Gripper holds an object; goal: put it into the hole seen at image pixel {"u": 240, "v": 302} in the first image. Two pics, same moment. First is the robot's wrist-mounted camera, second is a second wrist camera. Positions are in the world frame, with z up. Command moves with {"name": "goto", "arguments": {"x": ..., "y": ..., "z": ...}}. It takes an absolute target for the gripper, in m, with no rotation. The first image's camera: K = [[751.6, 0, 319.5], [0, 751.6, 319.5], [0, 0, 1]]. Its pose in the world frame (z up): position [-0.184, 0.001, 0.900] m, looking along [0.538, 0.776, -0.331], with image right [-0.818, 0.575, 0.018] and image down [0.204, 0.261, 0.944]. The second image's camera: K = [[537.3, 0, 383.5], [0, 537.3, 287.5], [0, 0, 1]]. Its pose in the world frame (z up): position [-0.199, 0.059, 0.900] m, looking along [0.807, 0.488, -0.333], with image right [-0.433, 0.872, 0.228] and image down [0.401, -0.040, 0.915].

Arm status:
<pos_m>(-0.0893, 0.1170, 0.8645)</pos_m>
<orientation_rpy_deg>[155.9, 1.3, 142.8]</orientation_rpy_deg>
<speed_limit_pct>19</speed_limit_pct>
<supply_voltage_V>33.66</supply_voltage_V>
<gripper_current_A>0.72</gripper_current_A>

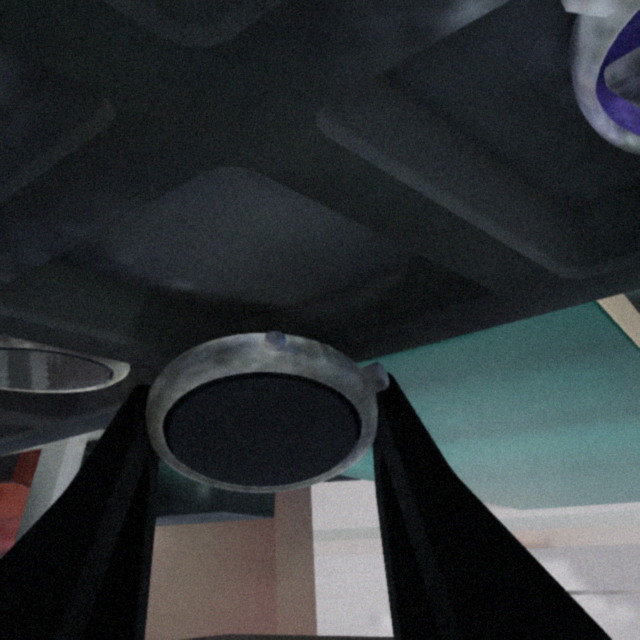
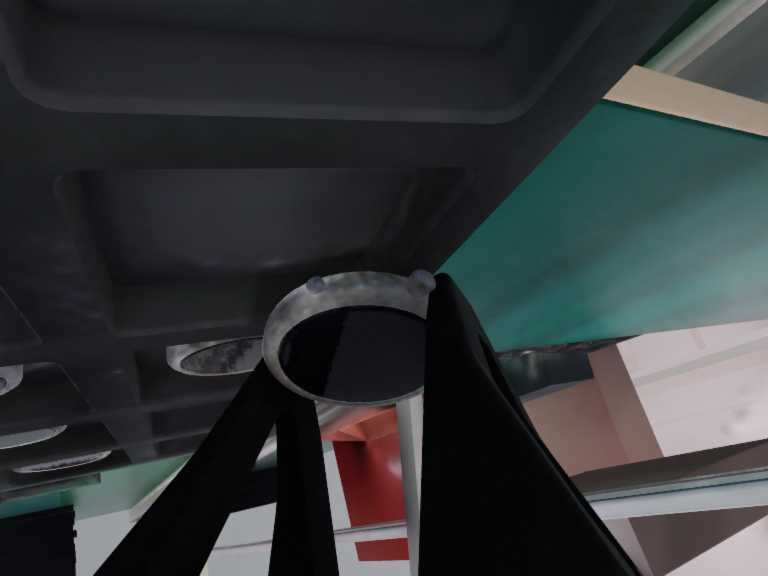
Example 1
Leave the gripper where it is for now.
{"name": "goto", "arguments": {"x": -0.0893, "y": 0.1170, "z": 0.8645}}
